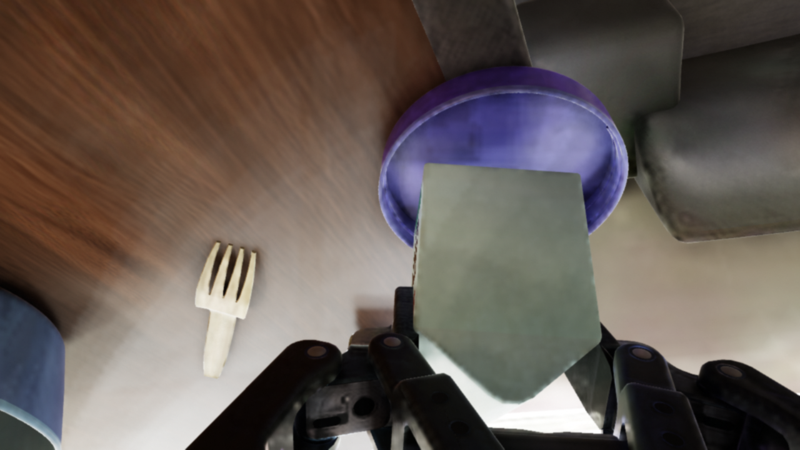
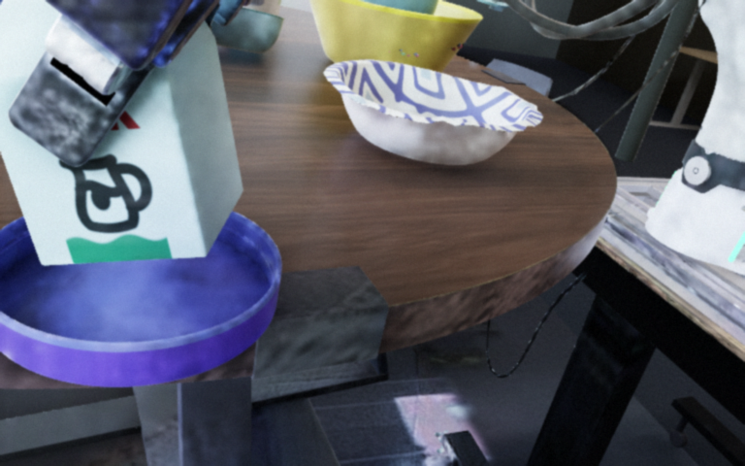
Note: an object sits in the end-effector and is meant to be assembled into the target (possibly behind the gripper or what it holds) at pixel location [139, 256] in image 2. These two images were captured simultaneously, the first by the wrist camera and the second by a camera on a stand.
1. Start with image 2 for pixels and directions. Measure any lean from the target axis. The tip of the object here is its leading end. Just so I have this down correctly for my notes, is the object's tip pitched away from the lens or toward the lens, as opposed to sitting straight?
Toward
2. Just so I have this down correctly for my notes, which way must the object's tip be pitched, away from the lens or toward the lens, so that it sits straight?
Away
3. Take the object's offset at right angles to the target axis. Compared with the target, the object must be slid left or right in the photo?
Left
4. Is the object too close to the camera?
No.
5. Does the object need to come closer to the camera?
Yes.
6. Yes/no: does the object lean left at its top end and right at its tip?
yes
